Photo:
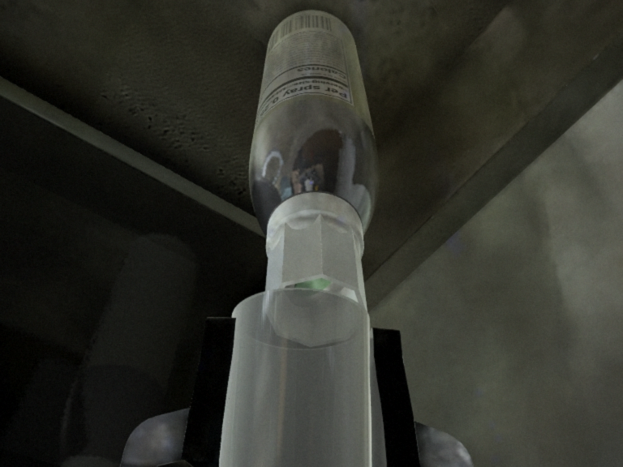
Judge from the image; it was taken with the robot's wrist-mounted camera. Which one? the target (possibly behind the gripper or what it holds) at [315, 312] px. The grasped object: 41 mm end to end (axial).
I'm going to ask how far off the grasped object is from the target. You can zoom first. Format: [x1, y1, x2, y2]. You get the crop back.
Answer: [140, 90, 490, 440]
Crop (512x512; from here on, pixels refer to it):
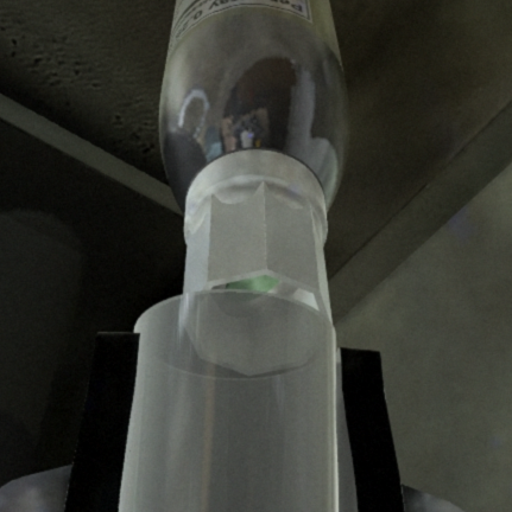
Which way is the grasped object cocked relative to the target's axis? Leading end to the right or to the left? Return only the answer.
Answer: right
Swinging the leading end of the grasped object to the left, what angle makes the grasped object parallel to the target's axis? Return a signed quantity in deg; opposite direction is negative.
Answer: 2
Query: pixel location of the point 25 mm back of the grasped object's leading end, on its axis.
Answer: x=230, y=481
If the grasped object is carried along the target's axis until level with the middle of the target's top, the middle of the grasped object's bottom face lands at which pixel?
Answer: x=235, y=290
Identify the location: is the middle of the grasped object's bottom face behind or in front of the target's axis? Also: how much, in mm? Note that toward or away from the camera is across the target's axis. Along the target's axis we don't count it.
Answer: in front, 10 mm
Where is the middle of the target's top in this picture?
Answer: x=257, y=325
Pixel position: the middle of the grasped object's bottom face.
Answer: x=235, y=339
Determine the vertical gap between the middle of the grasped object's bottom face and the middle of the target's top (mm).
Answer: 13 mm
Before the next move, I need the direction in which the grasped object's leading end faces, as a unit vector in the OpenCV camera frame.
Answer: [0.02, -0.81, 0.58]
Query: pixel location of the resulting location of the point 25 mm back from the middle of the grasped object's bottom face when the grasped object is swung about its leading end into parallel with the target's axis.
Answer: x=233, y=460
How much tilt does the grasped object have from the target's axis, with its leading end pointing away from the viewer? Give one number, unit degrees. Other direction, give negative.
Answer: -17
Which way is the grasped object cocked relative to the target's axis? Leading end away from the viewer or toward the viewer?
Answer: toward
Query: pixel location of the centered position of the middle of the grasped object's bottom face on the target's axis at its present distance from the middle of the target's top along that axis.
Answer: x=258, y=374
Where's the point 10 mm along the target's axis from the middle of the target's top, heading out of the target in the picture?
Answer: x=257, y=363
